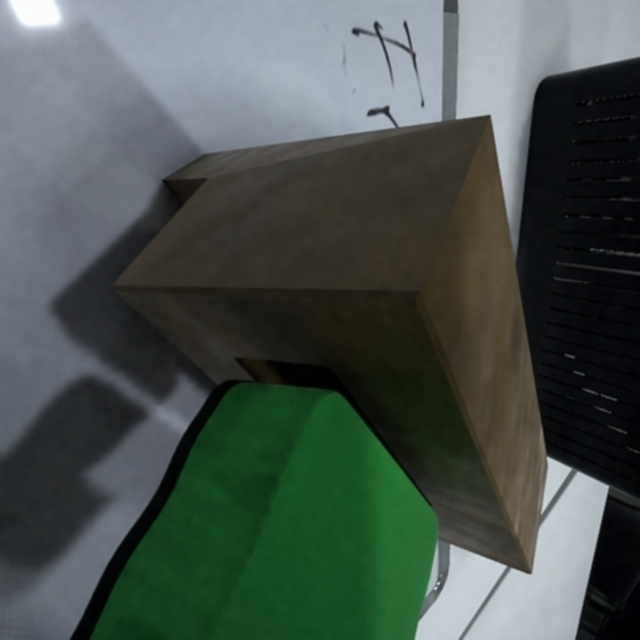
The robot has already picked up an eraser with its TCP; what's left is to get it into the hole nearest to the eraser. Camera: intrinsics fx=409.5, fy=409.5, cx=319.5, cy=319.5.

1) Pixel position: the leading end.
(349, 452)
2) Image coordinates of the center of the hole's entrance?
(345, 440)
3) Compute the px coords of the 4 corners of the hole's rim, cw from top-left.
(226, 352), (332, 368), (433, 507), (352, 480)
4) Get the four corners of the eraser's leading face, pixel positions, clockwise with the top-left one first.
(227, 367), (338, 382), (441, 516), (355, 489)
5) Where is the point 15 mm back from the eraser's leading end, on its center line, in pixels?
(317, 539)
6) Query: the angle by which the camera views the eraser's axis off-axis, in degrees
75
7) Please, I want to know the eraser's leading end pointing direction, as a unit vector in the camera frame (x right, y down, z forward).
[0.39, -0.77, 0.50]
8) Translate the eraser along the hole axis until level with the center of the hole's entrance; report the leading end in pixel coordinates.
(357, 433)
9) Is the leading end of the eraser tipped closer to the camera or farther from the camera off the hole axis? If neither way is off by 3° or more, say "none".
none
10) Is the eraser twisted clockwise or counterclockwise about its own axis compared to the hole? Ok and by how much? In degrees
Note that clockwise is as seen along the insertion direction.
1° counterclockwise
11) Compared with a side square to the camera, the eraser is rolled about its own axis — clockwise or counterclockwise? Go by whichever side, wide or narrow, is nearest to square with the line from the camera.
counterclockwise
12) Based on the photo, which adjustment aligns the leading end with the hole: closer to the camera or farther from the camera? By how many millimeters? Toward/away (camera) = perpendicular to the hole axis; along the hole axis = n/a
7.7 mm farther
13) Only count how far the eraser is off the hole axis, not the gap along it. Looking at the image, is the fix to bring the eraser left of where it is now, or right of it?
The fix is to bring it left.
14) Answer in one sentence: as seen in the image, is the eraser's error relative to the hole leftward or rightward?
Its error is rightward.
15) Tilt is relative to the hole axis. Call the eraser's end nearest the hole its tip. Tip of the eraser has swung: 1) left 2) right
1
